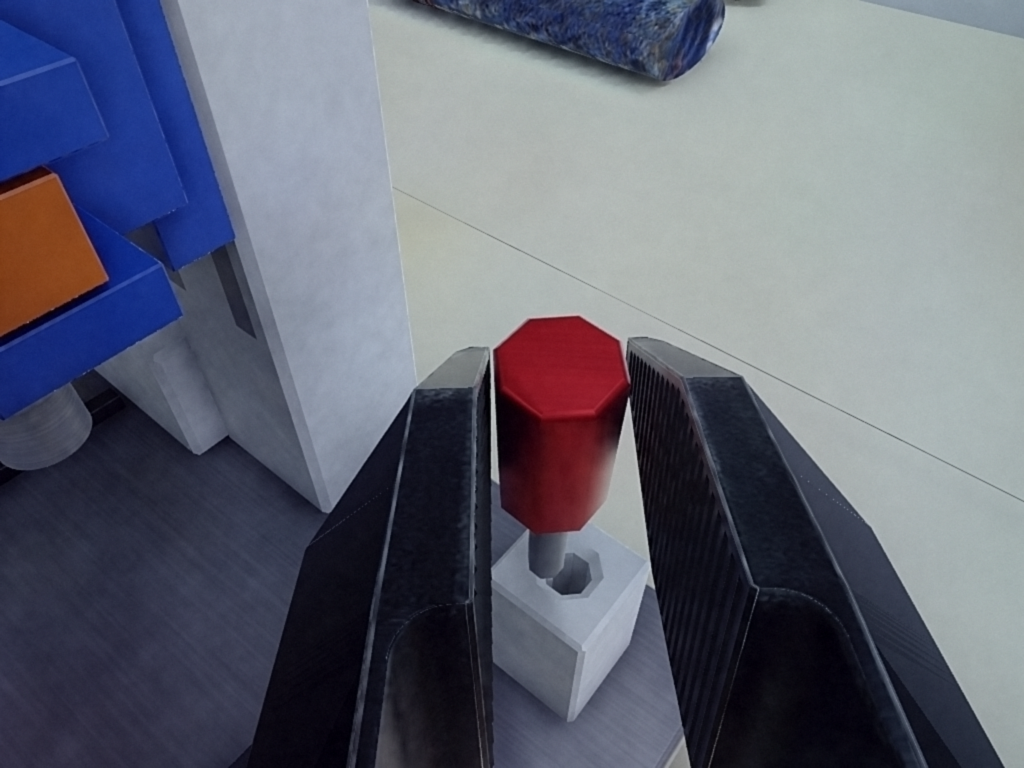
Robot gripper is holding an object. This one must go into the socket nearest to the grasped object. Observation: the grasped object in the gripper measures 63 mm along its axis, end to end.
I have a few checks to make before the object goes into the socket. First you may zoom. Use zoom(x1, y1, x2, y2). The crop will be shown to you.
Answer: zoom(440, 440, 690, 690)
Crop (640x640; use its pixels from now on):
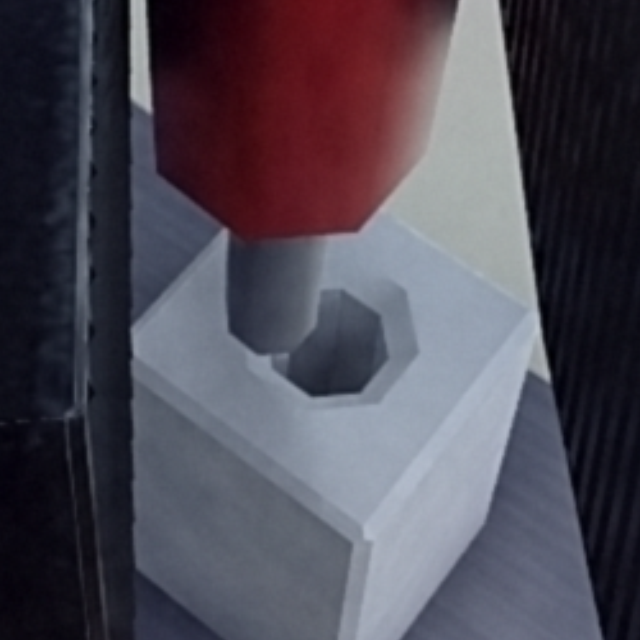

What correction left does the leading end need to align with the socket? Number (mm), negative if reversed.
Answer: -4.3

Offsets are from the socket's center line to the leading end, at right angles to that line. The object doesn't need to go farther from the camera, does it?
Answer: Yes, it does.

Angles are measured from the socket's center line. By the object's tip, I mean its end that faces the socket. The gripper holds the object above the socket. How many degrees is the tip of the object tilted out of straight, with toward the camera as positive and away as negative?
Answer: -8°

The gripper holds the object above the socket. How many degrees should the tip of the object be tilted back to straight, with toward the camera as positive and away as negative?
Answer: +8°
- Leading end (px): [268, 338]
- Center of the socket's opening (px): [327, 328]
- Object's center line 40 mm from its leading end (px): [289, 60]
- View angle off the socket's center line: 30°
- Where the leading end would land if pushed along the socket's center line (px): [264, 392]
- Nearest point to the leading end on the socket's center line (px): [334, 273]
